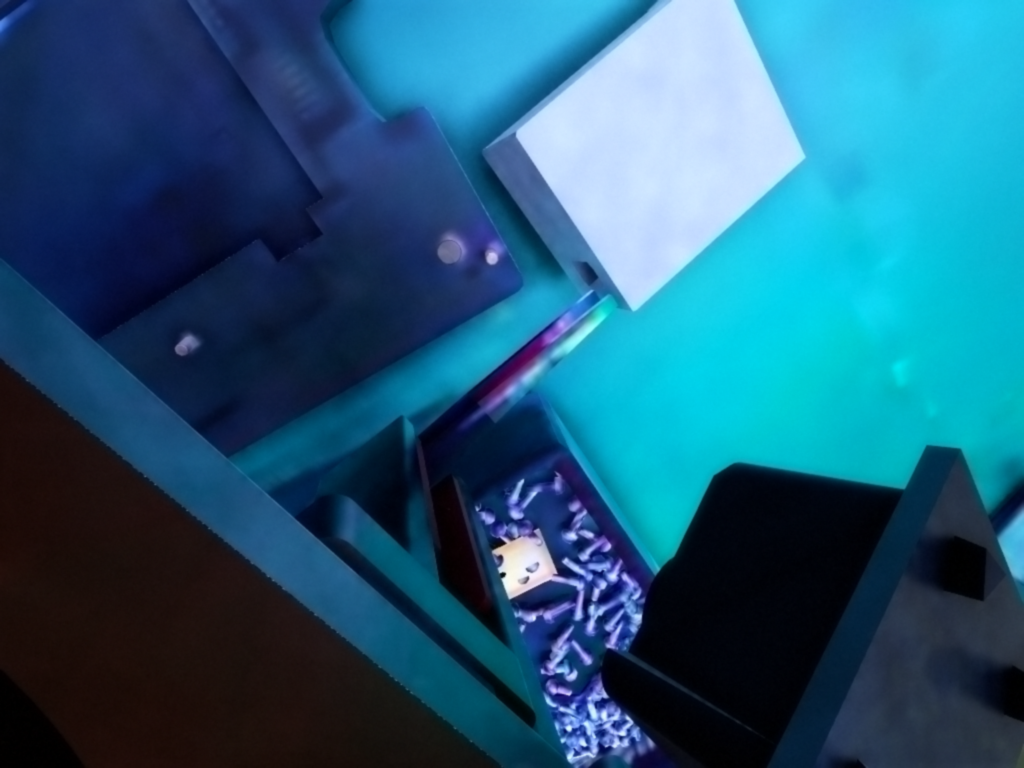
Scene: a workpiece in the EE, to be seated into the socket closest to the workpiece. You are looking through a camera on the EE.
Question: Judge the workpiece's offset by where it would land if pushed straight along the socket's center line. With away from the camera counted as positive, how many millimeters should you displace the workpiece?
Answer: 1.8 mm

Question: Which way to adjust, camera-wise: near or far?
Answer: Far.

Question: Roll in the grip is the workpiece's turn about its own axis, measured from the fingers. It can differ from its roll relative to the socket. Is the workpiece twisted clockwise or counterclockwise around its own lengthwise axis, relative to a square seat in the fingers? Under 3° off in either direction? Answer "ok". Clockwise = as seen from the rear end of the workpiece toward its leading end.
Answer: Clockwise

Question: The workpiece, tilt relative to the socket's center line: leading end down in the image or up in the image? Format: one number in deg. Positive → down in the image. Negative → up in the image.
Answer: -1

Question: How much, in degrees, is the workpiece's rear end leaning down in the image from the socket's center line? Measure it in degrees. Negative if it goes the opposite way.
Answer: 1

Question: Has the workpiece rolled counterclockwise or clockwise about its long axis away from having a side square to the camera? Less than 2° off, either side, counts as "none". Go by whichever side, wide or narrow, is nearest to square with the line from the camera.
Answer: Clockwise

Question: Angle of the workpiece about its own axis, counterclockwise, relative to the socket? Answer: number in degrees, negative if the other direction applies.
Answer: -6

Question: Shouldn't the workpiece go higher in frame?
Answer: Yes
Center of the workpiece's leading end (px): [604, 297]
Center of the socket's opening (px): [587, 274]
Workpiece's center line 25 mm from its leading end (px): [522, 371]
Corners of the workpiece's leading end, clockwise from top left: [591, 288], [611, 294], [618, 305], [598, 299]
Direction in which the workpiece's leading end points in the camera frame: [0.73, -0.67, 0.11]
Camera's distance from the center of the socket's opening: 13.3 cm
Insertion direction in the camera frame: [0.74, -0.66, 0.09]
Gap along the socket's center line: 1.1 mm
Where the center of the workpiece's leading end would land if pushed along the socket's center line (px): [608, 293]
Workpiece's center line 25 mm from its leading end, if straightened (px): [522, 370]
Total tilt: 1°
